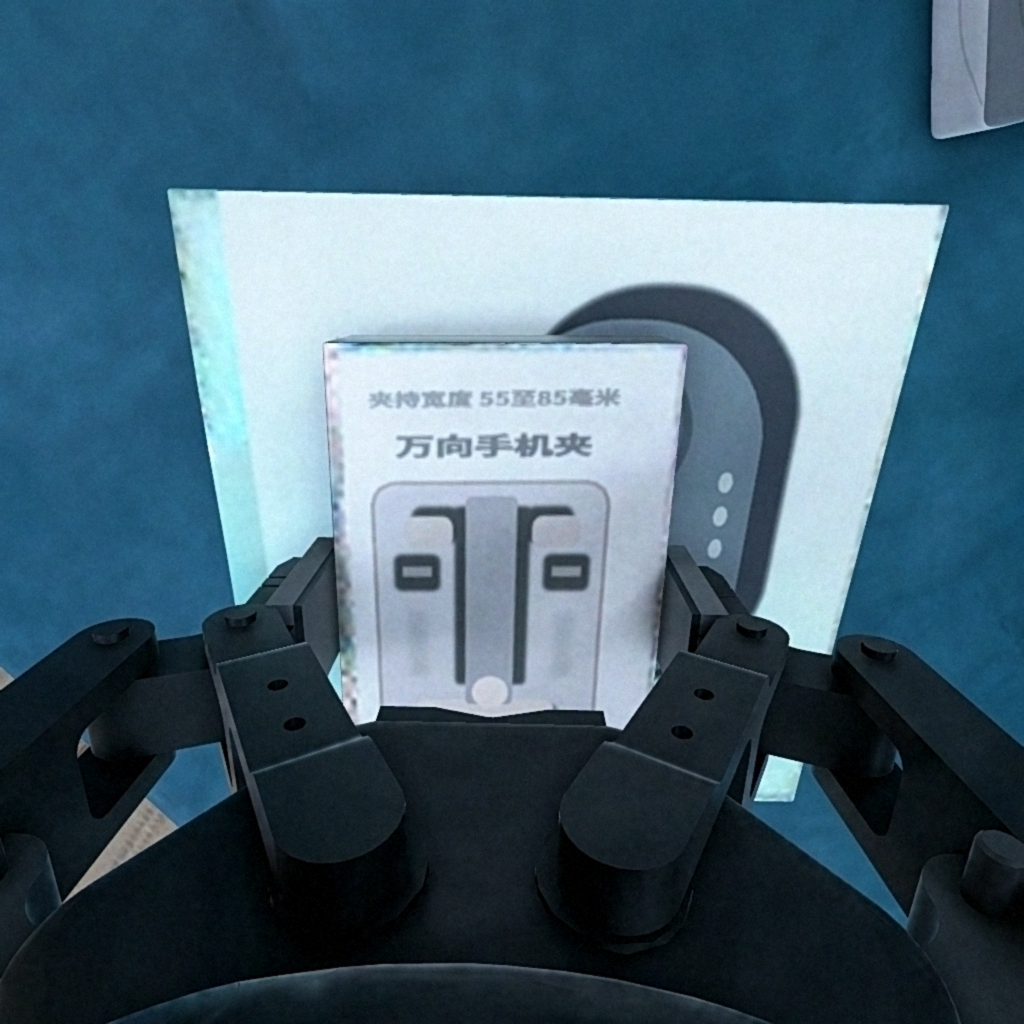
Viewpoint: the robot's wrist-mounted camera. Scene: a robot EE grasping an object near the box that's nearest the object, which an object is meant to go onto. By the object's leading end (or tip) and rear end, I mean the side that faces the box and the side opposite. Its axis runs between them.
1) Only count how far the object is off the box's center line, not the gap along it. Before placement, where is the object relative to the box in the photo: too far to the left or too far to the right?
It's too far to the left.
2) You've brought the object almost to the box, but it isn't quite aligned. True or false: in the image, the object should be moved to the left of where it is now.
False
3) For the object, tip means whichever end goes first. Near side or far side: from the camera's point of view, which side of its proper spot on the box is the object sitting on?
Far side
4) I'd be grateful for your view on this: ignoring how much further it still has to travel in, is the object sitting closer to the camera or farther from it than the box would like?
farther
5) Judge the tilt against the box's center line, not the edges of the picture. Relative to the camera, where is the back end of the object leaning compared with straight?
Toward the camera
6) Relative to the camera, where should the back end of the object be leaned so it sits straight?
Away from the camera
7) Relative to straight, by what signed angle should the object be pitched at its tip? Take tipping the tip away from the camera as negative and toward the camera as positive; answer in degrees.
+4°
